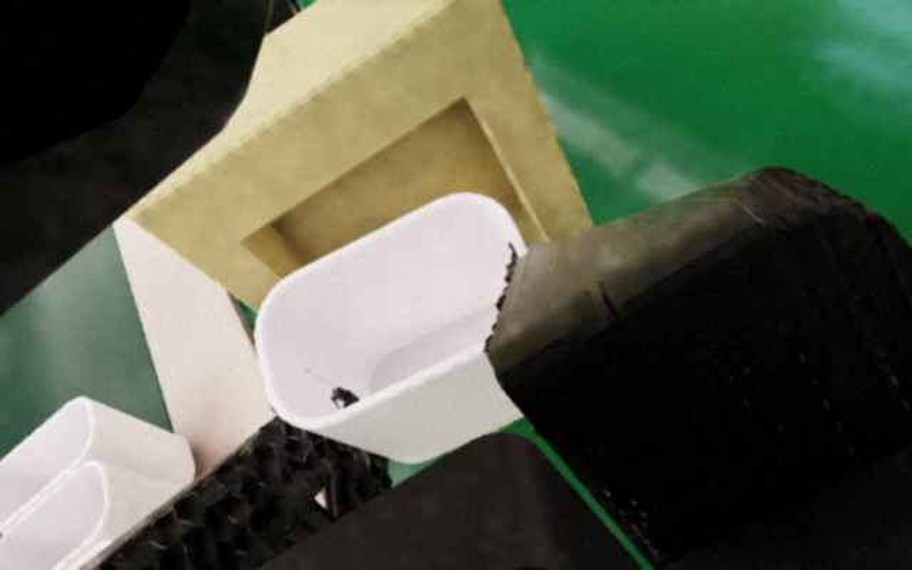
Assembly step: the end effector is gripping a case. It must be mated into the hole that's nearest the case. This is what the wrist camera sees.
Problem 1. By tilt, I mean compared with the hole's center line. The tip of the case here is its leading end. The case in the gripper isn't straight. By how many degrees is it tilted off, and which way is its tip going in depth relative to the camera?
13°, tip toward the camera
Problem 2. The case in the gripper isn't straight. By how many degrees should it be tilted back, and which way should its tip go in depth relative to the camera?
13°, tip away from the camera
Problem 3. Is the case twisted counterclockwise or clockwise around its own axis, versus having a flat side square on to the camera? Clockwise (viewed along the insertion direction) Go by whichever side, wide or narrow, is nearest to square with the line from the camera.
counterclockwise
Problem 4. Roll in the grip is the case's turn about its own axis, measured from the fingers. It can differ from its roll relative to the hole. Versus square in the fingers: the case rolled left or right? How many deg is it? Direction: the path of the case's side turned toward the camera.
right, 9 degrees
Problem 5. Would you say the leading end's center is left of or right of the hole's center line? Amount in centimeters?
left, 0.37 cm
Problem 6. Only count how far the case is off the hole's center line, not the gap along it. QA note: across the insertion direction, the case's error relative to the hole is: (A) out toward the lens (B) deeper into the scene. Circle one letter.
B
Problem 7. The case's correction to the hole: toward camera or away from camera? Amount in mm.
Toward camera, 3.1 mm.
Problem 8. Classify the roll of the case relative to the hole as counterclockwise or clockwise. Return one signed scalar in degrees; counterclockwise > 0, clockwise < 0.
-3
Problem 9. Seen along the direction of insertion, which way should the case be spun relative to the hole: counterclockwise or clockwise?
It should be spun counterclockwise.
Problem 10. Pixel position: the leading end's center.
(409, 285)
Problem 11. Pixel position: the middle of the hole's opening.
(412, 243)
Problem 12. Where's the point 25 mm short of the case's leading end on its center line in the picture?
(455, 405)
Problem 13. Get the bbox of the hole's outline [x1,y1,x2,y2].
[238, 91, 550, 353]
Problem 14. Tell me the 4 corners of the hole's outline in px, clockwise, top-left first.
(238, 242), (469, 91), (550, 243), (370, 353)
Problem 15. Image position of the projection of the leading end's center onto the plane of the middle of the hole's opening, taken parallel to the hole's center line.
(399, 260)
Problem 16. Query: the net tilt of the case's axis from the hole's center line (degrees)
13 degrees
